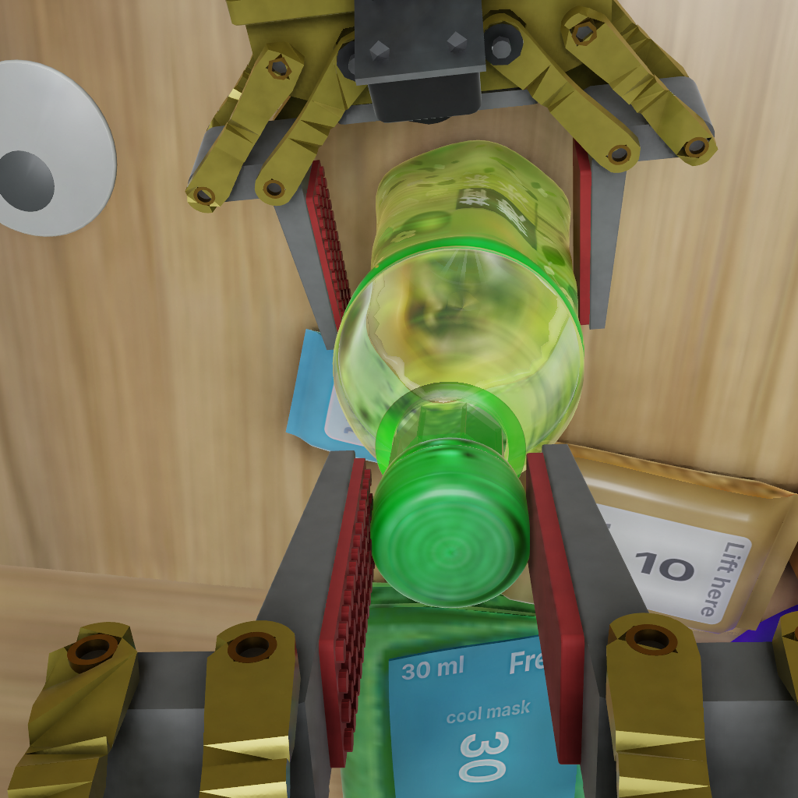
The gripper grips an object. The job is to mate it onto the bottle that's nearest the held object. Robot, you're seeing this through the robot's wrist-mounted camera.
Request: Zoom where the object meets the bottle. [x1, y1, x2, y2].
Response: [290, 380, 560, 650]
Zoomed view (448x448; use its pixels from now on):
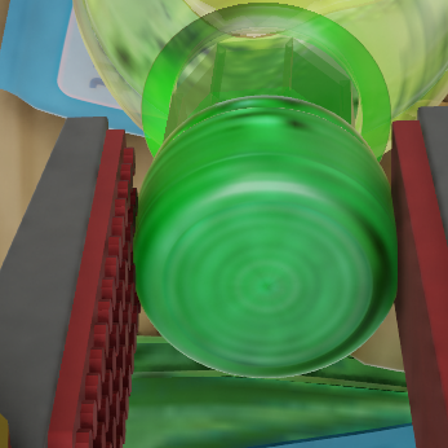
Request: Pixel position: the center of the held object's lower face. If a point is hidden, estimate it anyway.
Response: [264, 194]
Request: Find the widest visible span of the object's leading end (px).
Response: 237
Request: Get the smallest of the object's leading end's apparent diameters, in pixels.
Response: 194
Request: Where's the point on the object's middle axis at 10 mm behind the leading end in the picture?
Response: [265, 246]
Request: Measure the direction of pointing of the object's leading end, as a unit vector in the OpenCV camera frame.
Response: [0.03, -0.49, 0.87]
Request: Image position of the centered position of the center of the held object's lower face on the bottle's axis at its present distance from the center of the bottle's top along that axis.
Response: [258, 193]
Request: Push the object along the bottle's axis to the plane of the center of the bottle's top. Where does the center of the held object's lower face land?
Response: [266, 174]
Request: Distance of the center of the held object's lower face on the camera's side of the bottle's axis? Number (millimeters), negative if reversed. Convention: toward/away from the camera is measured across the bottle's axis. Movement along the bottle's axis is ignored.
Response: 0
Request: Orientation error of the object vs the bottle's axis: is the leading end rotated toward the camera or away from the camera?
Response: toward
